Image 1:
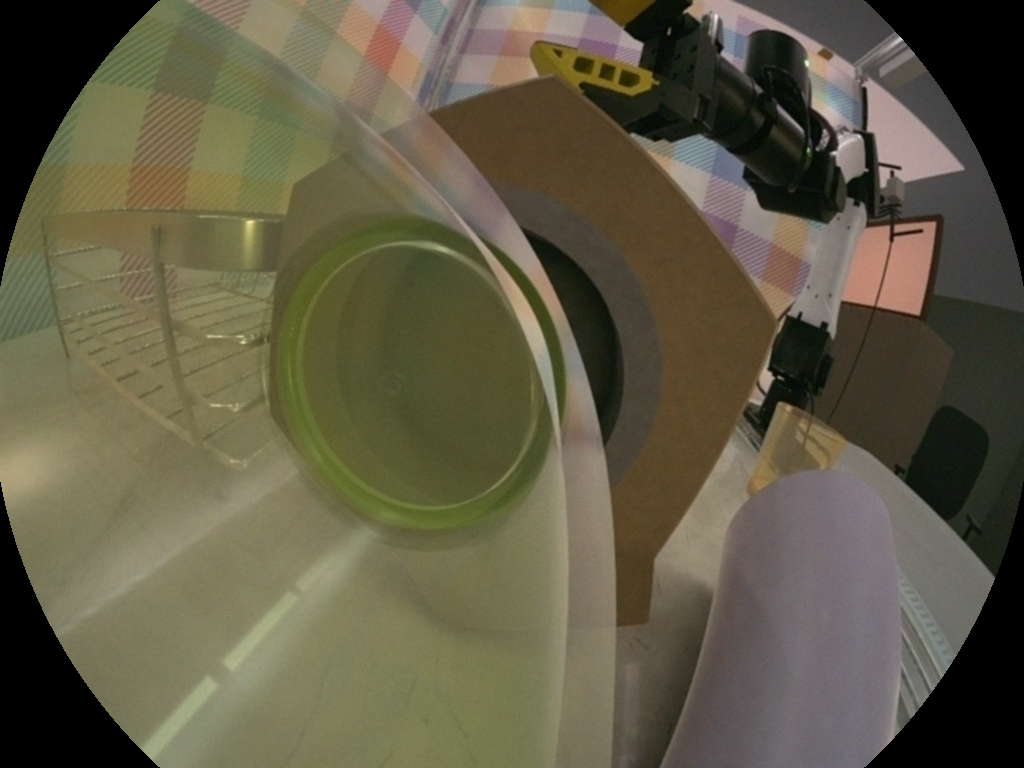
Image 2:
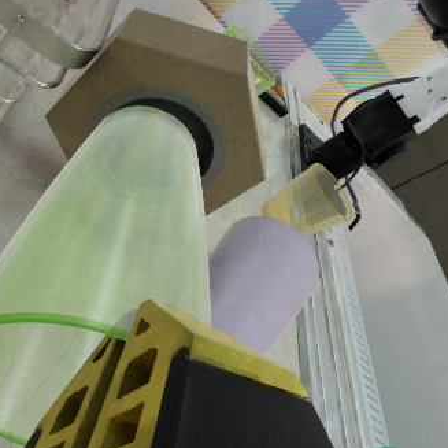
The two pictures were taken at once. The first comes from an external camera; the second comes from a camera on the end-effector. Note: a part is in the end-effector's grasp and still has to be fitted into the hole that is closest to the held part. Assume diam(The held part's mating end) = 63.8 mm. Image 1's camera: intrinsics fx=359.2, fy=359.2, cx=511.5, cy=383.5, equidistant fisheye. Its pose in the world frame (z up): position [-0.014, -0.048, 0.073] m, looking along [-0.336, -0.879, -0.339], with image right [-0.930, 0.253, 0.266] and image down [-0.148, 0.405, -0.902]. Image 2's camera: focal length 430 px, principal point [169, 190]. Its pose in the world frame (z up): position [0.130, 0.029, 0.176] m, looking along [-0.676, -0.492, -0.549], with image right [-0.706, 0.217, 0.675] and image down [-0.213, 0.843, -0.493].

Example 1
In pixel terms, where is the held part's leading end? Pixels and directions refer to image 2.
[144, 152]

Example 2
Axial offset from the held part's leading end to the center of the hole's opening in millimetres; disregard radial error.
12.4 mm

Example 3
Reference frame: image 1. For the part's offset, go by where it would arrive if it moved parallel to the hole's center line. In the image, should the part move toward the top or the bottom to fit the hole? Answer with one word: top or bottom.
bottom

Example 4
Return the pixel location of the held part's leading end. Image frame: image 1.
[403, 382]

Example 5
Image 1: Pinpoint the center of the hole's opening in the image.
[461, 379]

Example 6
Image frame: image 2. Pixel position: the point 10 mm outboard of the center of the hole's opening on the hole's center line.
[154, 158]

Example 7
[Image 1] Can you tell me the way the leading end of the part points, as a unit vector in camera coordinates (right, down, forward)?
[0.21, -0.23, 0.95]

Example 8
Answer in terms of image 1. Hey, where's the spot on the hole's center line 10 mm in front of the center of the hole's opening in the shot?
[442, 394]

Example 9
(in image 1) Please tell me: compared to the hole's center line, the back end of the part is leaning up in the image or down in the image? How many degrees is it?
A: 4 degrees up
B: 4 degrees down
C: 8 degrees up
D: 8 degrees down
A

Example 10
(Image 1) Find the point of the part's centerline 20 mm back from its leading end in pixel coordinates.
[334, 416]

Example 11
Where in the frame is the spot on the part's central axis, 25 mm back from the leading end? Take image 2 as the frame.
[137, 179]

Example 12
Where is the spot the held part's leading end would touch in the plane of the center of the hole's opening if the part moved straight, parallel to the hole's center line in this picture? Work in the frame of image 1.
[431, 366]

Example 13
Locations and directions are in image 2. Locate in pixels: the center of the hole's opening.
[156, 148]

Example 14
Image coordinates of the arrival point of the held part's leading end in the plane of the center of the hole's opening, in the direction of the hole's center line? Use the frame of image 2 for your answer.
[148, 140]

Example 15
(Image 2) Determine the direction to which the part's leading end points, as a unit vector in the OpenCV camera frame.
[0.11, -0.61, 0.79]

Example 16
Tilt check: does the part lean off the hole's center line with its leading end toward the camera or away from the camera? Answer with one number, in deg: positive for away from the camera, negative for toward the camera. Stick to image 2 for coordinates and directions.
4

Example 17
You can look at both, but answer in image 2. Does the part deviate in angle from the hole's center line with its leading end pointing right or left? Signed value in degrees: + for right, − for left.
-1
